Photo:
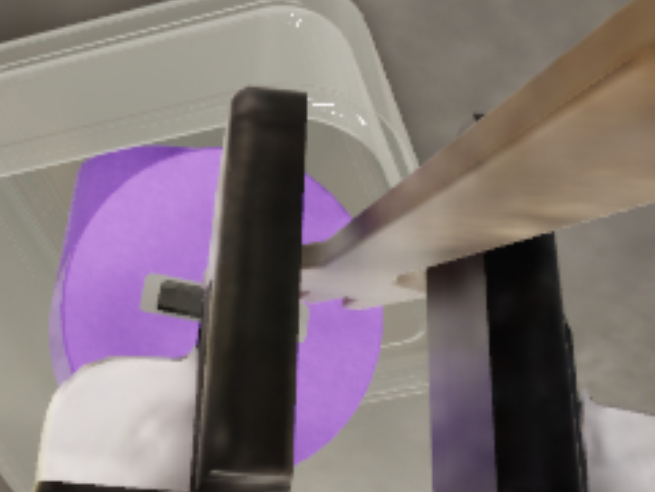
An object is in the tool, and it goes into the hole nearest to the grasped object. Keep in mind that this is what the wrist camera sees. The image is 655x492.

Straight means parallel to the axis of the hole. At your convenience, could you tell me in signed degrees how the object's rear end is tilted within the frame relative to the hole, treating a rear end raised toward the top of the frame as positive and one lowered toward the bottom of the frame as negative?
-3.9°

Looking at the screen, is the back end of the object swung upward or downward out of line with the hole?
downward

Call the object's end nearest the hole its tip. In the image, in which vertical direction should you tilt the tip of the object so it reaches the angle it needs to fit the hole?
Down

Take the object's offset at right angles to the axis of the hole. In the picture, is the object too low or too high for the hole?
It's too low in the picture.

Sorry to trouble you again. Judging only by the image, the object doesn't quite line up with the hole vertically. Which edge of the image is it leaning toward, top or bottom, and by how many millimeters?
Bottom, 7 mm

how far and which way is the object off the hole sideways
6 mm left

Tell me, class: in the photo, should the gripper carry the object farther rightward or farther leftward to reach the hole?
It should carry it farther rightward.

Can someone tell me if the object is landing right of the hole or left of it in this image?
It's landing left of it.

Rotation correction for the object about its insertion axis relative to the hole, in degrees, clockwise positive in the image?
+3.3

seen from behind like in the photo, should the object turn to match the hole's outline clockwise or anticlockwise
clockwise

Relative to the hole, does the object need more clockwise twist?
Yes.

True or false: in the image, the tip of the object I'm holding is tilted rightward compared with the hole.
True

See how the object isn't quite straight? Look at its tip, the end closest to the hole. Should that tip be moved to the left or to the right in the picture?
Left

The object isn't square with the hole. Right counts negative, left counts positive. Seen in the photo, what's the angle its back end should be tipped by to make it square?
-5.0°
